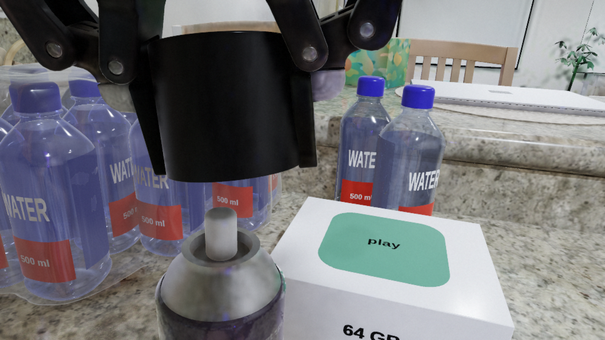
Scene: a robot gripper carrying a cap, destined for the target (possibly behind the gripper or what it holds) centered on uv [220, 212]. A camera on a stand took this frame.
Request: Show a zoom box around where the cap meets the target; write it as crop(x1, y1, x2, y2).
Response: crop(110, 40, 340, 270)
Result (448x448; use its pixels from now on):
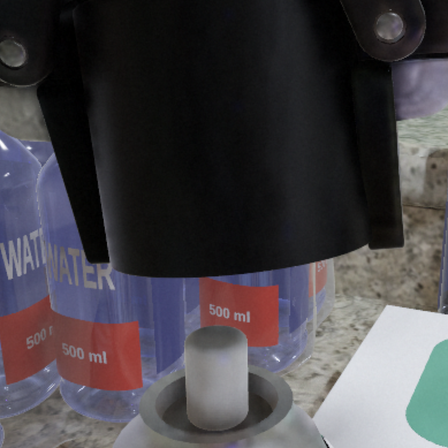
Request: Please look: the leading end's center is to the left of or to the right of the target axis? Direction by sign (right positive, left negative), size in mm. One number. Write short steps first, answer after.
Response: Leading end at (245, 247), target at (215, 336)
Gap along the axis ≈ 14.4 mm
Pushed straight on, it lands at (246, 313)
Its miss has a component of 31.2 px right
Scale that way ≈ 5.1 px/mm
Offset = 31.2 / 5.1 = 6.1 mm
=> 6.1
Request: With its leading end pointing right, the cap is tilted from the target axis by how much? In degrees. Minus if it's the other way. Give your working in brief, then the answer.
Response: Leading end at (245, 247)
30 mm back along its center line: (228, 94)
If it were straight, that would be at (244, 95)
The difference has a component of 15.5 px left
At about 5.39 px/mm, that's 15.5 / 5.39 = 2.9 mm
Its top leans asin(2.9 / 30) = 6° that way, so its leading end points right
=> 6
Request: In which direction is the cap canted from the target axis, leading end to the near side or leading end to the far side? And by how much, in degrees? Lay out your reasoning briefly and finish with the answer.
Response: If it were straight, the cap would be seen about 70° from end-on
It's seen about 80° from end-on
Its top leans 80 - 70 = 10° to the far side, so its leading end points to the near side
=> 10° to the near side
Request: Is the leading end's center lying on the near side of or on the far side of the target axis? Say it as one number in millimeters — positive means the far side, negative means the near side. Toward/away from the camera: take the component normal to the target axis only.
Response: 10.0
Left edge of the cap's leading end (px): (112, 262)
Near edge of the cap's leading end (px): (246, 274)
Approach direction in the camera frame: [-0.05, 0.94, 0.35]
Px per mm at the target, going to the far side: 2.4
